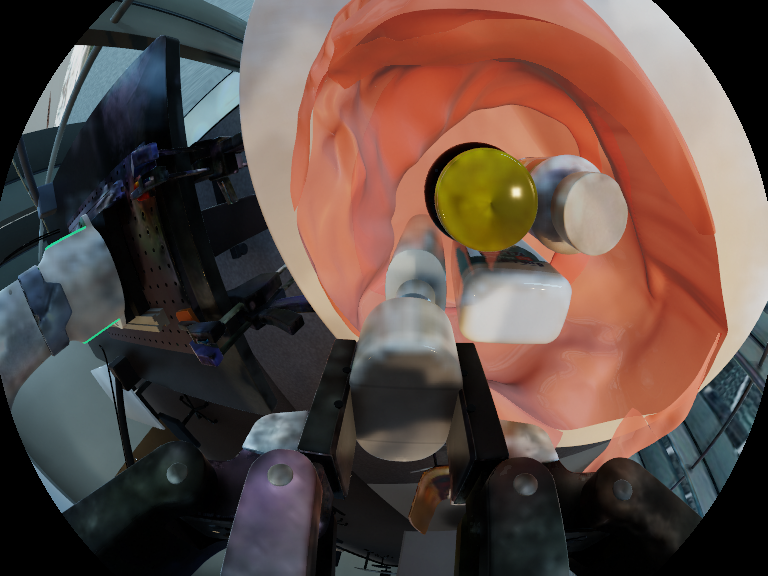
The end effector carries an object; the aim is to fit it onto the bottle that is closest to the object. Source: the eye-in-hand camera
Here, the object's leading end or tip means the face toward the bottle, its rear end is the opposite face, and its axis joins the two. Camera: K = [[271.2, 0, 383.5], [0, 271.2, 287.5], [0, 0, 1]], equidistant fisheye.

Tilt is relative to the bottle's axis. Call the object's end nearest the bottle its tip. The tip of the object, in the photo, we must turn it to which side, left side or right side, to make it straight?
right
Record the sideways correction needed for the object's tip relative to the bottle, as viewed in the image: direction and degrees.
Right, 5.1°
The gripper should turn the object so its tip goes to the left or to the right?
So the tip goes to the right.
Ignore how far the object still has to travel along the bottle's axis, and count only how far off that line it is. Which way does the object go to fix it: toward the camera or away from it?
Away from the camera, 1.7 mm.
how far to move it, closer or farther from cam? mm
farther, 1.7 mm
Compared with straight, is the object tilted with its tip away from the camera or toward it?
It's tilted with its tip away from the camera.
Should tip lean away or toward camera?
toward
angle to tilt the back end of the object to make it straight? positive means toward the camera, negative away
-2.0°
